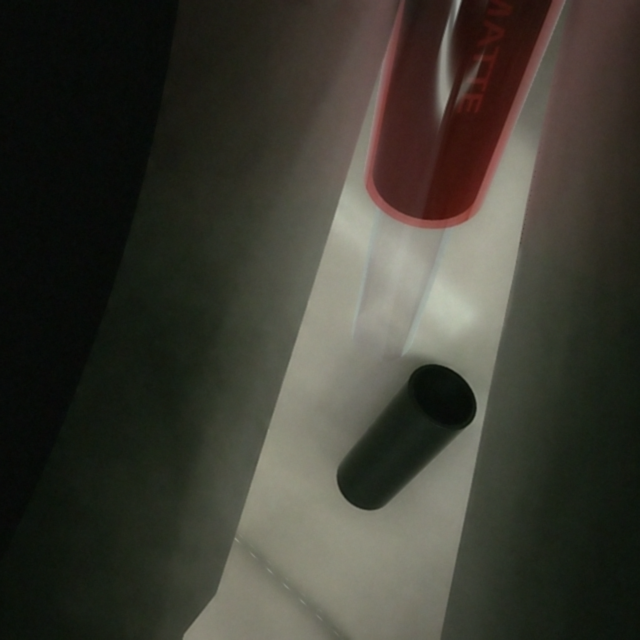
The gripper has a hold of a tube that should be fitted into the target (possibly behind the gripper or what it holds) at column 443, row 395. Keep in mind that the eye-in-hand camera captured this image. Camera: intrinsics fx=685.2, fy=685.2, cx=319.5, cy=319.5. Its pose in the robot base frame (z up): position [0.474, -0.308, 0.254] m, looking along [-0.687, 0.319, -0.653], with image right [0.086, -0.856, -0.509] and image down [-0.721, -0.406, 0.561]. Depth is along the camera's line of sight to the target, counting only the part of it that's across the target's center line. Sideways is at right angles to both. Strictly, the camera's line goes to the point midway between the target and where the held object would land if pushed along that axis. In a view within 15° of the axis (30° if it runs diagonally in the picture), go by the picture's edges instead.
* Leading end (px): [382, 334]
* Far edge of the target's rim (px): [457, 376]
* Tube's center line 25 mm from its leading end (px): [409, 237]
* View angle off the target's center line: 42°
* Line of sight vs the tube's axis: 32°
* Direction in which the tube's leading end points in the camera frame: [-0.07, 0.53, 0.84]
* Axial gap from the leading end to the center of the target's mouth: 8.9 mm
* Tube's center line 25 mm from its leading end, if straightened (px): [453, 230]
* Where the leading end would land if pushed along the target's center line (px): [362, 363]
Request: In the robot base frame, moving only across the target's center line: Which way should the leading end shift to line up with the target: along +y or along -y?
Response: -y
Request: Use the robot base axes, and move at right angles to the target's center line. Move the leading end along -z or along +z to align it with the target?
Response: -z
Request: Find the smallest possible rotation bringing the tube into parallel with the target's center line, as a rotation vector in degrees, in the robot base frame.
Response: [3, 12, -9]
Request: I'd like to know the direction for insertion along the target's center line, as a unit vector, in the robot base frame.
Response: [-0.96, 0.28, 0.00]
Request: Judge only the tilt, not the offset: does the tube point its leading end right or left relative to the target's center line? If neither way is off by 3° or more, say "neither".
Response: Right
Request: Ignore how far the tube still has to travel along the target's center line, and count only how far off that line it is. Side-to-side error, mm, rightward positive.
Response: -14.4 mm
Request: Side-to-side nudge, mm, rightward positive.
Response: 14.4 mm
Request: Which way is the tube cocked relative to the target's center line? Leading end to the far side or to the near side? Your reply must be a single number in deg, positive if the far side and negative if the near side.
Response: 13
